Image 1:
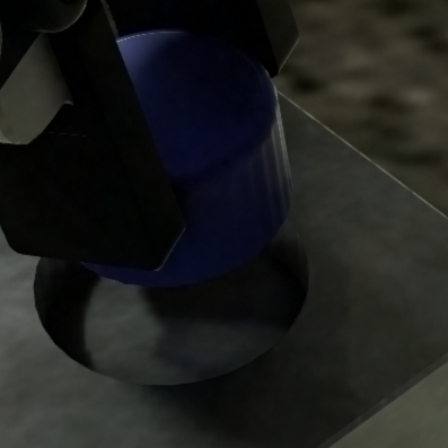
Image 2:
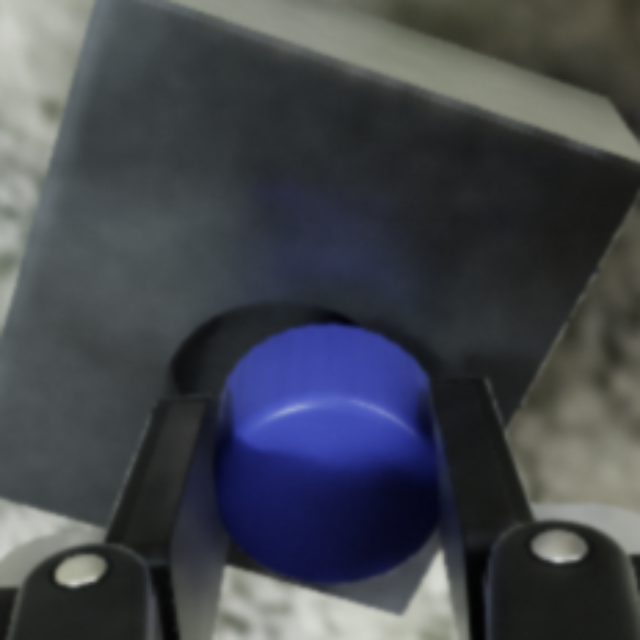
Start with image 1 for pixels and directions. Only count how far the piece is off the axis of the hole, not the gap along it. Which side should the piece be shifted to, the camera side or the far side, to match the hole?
The camera side, 7 mm.
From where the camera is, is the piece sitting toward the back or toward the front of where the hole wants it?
back
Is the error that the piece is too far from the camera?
Yes
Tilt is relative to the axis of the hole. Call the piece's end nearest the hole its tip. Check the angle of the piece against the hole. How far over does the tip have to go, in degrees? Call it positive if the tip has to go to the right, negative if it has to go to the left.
-2°
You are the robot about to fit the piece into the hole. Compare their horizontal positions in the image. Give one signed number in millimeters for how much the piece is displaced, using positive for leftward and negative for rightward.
-1 mm
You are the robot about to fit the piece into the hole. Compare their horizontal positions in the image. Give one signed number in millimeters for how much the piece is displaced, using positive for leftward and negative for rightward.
-1 mm
